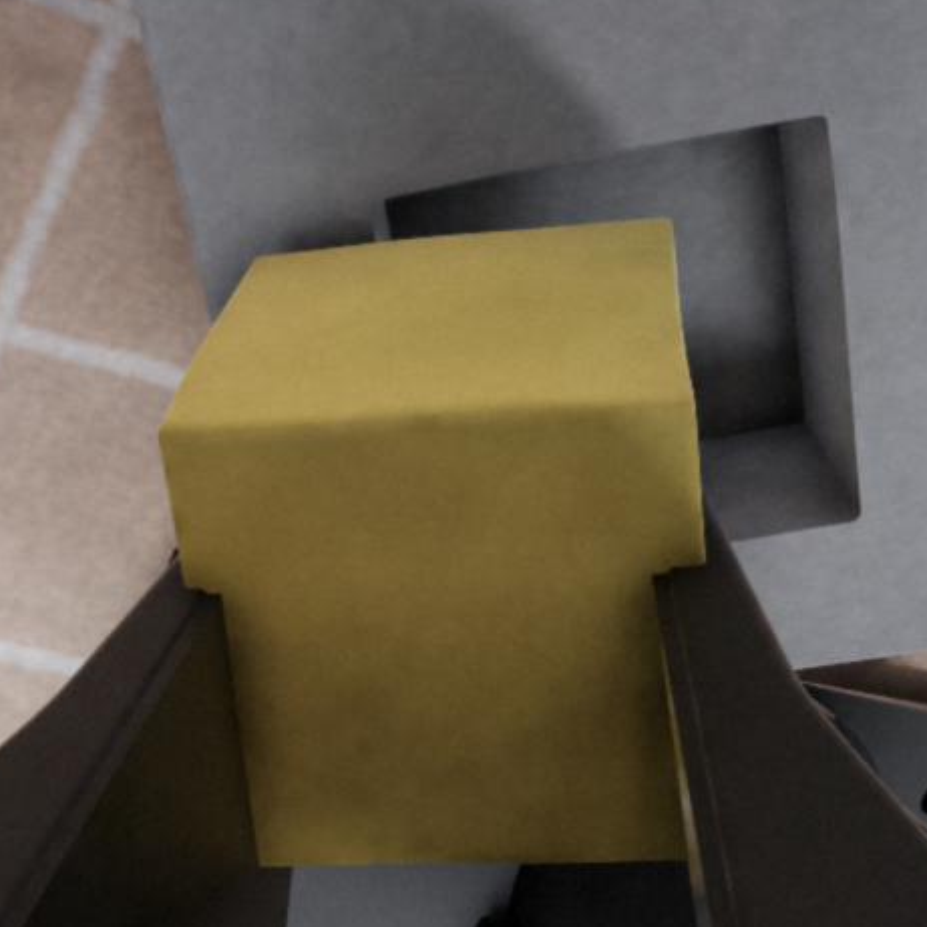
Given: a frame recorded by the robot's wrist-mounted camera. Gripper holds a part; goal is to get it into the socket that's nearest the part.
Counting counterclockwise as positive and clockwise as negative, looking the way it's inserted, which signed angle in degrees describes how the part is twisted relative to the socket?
-4°
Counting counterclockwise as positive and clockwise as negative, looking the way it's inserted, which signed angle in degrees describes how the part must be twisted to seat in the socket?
4°
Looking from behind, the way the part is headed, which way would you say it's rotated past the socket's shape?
Clockwise.
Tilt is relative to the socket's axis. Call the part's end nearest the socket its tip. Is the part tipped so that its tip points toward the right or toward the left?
Its tip points toward the right.
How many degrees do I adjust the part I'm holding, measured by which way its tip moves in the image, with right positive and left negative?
-5°
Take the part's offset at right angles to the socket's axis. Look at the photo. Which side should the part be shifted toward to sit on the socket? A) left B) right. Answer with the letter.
B
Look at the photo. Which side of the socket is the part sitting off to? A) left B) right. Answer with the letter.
A
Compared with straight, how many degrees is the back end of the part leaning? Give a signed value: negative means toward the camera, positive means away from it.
-2°
